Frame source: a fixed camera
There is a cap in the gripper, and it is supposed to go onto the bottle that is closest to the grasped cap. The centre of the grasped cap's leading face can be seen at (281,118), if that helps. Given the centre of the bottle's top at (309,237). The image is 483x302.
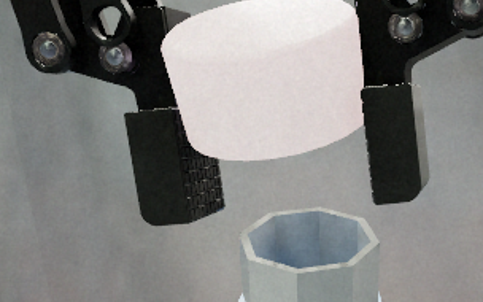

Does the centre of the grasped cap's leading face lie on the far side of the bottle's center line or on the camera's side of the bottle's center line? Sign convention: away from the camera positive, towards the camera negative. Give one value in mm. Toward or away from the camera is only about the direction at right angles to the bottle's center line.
-0.1
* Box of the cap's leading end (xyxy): [188, 83, 373, 160]
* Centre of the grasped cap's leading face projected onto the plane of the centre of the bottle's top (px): (286,238)

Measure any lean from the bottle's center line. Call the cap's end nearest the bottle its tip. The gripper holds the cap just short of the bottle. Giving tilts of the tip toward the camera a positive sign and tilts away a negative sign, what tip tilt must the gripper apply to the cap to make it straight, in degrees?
+2°

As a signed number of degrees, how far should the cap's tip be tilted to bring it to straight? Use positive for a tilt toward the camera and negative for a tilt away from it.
+2°
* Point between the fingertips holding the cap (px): (291,187)
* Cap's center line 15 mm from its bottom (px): (260,28)

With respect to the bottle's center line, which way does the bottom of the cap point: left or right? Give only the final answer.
Right

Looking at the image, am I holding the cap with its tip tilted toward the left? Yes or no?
No
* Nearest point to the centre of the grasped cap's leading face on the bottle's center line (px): (306,118)

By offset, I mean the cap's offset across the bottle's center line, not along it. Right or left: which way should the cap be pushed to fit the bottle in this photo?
It should be pushed to the right.

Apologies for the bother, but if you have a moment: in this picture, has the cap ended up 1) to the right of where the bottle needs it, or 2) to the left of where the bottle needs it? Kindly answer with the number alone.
2
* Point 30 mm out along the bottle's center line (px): (305,72)
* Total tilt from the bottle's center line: 10°
